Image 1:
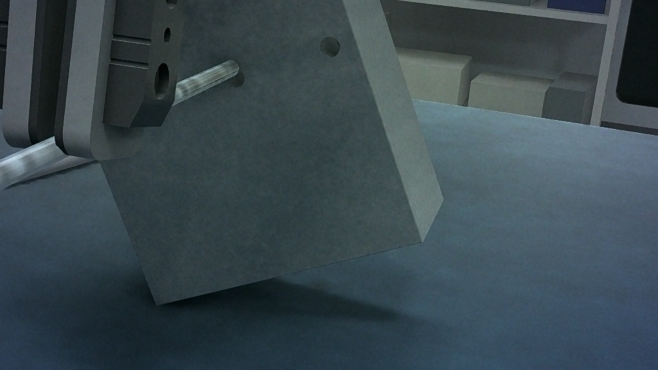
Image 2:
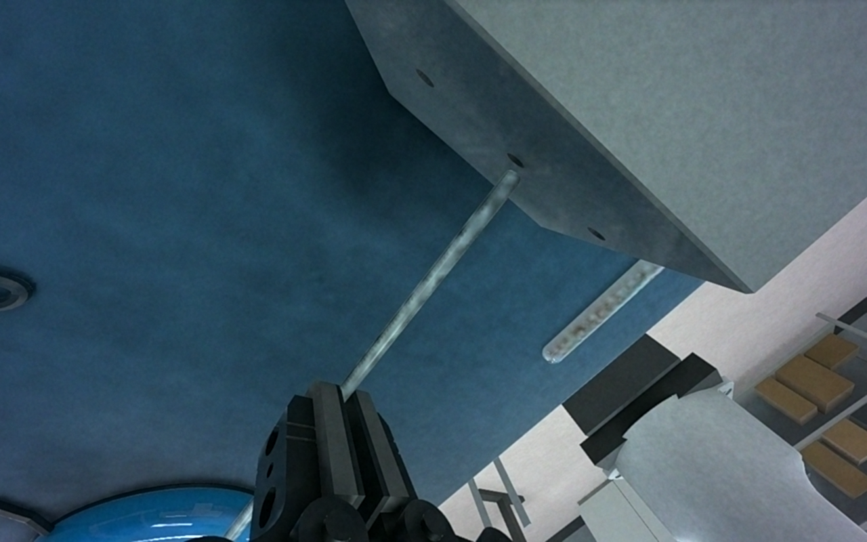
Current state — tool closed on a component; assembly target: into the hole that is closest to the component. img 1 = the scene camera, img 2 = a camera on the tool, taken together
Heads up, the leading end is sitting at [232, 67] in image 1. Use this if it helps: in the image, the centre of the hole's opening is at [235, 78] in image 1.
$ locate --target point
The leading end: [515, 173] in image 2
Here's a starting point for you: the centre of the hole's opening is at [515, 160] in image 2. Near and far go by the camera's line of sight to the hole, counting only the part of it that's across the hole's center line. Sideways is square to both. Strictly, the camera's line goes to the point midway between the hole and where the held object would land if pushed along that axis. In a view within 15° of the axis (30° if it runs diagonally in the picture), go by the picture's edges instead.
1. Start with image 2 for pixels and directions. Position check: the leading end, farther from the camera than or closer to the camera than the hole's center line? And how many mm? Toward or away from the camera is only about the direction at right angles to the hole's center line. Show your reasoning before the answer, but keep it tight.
Image 2: leading end at [515, 173], hole at [515, 160]
Image 1: leading end at [232, 67], hole at [235, 78]
Let g be the gap along the axis, d the offset away from image 2's camera, and s the offset to the right in image 2
s ≈ 2.0 mm
In image 2 it looks 2.1 mm out along the axis: 0.97 g + 0.22 d = 2.1
In image 1 it looks -2.8 mm across the axis (down is positive): 1.0 d - 0.03 s = -2.8
Solving: g = 2.8 mm, d = -2.7 mm
So: 2.7 mm closer
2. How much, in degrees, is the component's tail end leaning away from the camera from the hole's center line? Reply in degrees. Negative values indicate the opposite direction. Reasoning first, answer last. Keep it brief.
If it were straight, the component would be seen about 79° from end-on
It's seen about 79° from end-on
Its tail end leans 79 - 79 = 0°
So: 0
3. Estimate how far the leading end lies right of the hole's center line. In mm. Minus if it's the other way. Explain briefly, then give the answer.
Leading end at [515, 173], hole at [515, 160]
Gap along the axis ≈ 2.8 mm
Pushed straight in, it lands at [523, 163]
Its miss has a component of 8.3 px right
Scale that way ≈ 4.13 px/mm
Offset = 8.3 / 4.13 = 2.0 mm
So: +2.0
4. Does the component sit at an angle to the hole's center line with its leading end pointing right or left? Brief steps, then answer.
Leading end at [515, 173]
50 mm back along its center line: [395, 325]
If it were straight, that would be at [390, 322]
The difference has a component of 6.4 px right
At about 3.64 px/mm, that's 6.4 / 3.64 = 1.8 mm
Its tail end leans asin(1.8 / 50) = 2° that way, so its leading end points left
So: left
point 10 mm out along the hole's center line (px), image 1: [221, 84]
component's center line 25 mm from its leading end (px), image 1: [199, 83]
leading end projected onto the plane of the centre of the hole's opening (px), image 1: [236, 65]
